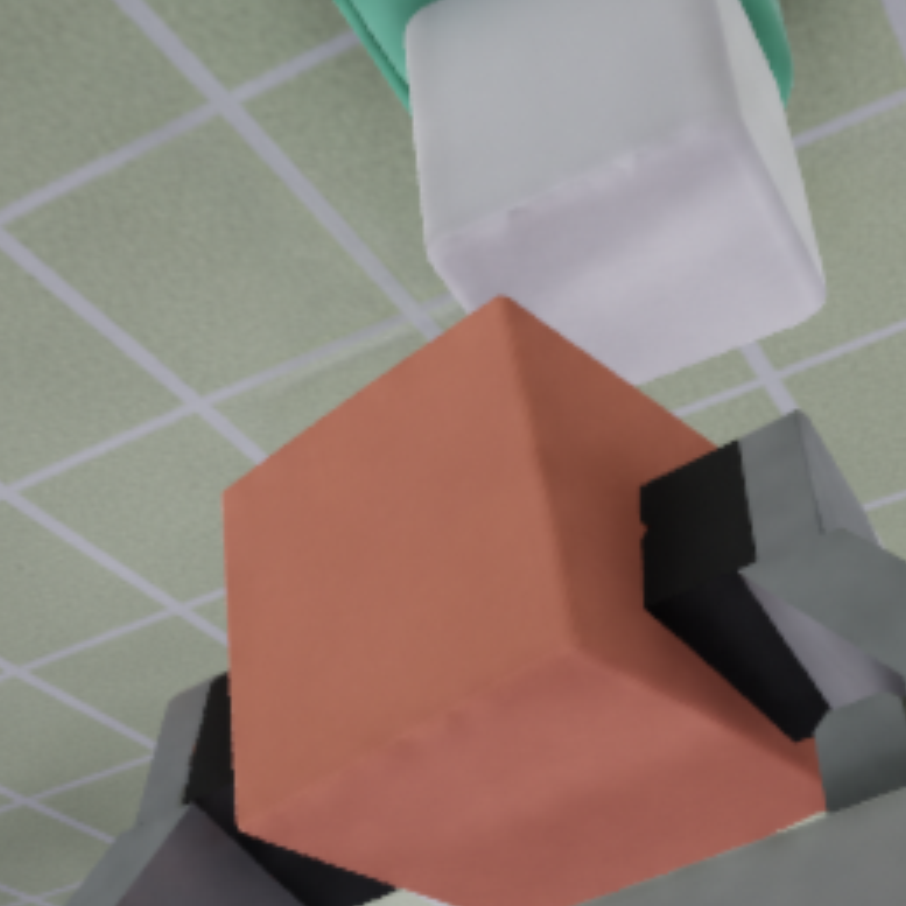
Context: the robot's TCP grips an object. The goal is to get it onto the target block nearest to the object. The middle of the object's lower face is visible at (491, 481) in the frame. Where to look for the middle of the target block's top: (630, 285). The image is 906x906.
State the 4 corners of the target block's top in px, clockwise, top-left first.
(405, 252), (736, 109), (838, 315), (547, 425)

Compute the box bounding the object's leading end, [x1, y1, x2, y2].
[216, 281, 758, 633]

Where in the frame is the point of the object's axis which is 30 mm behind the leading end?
(532, 774)

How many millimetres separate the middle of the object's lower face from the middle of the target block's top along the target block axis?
22.5 mm

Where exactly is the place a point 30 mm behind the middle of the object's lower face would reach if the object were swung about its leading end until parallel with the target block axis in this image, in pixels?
(529, 787)

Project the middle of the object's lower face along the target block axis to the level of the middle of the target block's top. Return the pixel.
(469, 295)

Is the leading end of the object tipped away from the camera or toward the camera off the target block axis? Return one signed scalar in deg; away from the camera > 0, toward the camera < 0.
4

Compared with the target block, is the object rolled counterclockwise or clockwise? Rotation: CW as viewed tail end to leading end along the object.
Counterclockwise

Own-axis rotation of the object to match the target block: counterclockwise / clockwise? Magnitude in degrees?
Clockwise, 16 degrees

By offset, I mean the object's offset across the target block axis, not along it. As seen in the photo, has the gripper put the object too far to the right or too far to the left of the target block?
It has put it too far to the left.

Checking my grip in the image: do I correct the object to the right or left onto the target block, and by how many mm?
Right, 15.9 mm

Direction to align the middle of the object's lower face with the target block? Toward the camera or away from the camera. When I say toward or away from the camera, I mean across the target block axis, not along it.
Away

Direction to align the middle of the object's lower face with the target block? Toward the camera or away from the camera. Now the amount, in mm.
Away, 2.6 mm

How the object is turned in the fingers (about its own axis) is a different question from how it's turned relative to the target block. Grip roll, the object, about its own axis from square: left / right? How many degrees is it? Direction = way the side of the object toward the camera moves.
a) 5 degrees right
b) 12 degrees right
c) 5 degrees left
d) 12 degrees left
d
